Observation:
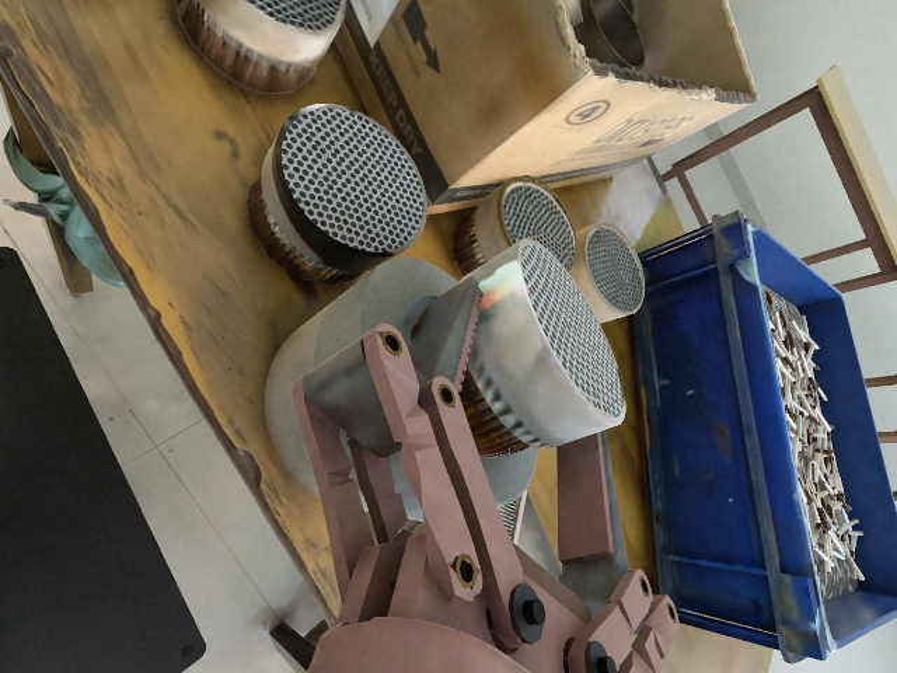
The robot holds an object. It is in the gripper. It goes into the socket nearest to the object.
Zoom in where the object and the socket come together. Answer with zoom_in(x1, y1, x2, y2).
zoom_in(230, 180, 610, 560)
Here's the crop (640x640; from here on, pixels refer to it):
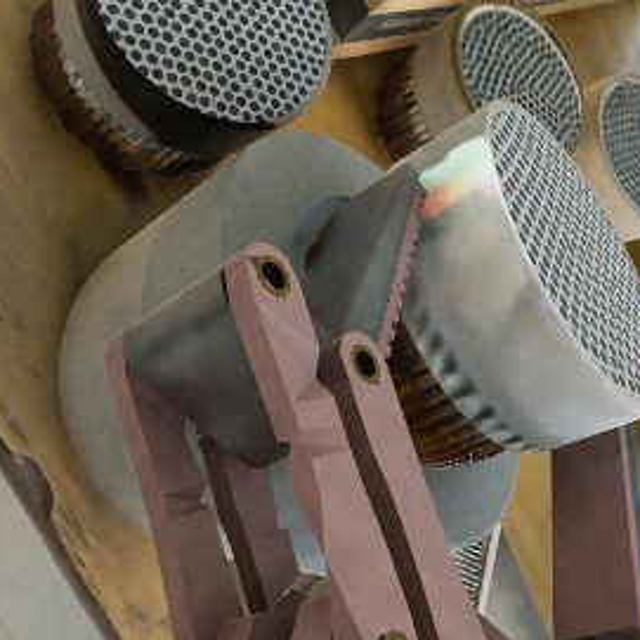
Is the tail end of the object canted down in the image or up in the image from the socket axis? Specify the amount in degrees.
1 degree down
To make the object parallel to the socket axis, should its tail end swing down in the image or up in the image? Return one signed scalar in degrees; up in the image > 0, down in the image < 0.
1
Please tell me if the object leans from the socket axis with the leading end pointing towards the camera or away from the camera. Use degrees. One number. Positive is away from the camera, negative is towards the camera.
0
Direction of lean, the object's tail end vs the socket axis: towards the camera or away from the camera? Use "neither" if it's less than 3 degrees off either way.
neither
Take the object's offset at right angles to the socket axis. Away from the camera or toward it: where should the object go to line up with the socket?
Away from it
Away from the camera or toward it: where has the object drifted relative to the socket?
Toward it
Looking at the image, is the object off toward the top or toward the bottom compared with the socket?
It's off toward the bottom of the image.
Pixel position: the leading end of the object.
(397, 335)
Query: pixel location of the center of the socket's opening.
(394, 319)
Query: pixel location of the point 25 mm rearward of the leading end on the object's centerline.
(472, 299)
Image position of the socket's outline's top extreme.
(328, 194)
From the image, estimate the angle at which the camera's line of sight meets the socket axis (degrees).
60
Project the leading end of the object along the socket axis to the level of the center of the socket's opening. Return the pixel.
(390, 339)
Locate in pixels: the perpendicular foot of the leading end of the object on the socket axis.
(401, 316)
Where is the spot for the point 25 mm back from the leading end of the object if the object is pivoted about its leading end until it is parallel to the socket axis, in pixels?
(471, 297)
